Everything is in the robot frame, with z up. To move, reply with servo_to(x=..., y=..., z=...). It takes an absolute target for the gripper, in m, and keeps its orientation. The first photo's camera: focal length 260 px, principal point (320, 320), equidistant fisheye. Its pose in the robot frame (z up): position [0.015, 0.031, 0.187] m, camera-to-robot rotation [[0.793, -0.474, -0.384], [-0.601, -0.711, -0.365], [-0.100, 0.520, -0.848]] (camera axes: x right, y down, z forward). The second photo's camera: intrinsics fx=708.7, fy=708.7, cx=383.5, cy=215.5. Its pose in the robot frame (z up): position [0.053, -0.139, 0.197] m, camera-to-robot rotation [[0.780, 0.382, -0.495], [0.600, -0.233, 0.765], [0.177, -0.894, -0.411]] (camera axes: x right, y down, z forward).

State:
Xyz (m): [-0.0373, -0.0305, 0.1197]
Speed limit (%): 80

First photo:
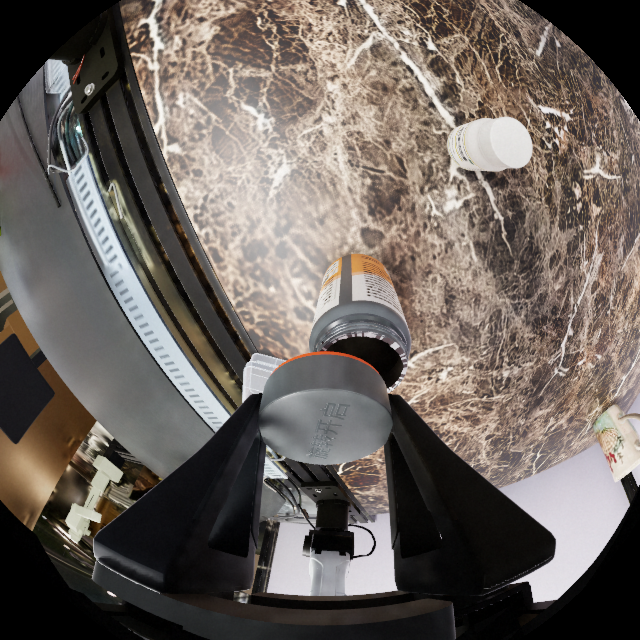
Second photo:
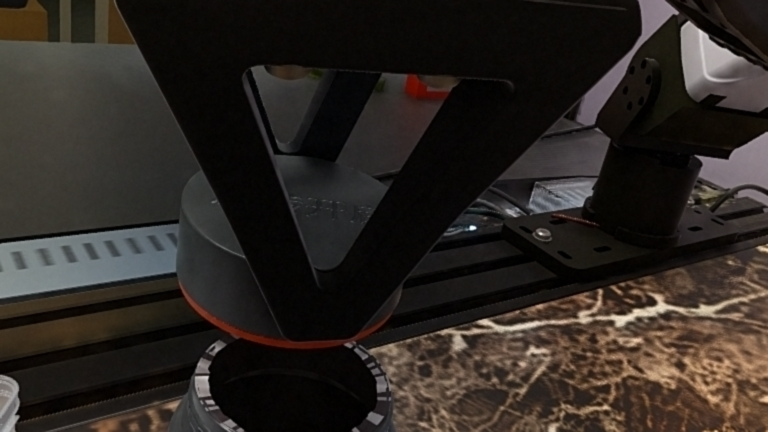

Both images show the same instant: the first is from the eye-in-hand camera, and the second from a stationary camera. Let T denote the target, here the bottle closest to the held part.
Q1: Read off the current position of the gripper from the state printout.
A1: [-0.0373, -0.0305, 0.1197]
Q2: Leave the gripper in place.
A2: servo_to(x=-0.0373, y=-0.0305, z=0.1197)
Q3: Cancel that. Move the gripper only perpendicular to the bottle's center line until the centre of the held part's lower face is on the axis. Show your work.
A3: Now at [-0.0373, -0.0305, 0.1197]
Move by [0.0127, -0.0084, 0.0000]
x: -0.0373 + 0.0127 = -0.0246
y: -0.0305 - 0.0084 = -0.0389
z: 0.1197 + 0.0000 = 0.1197
So: servo_to(x=-0.0246, y=-0.0389, z=0.1197)
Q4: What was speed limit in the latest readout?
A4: 80%
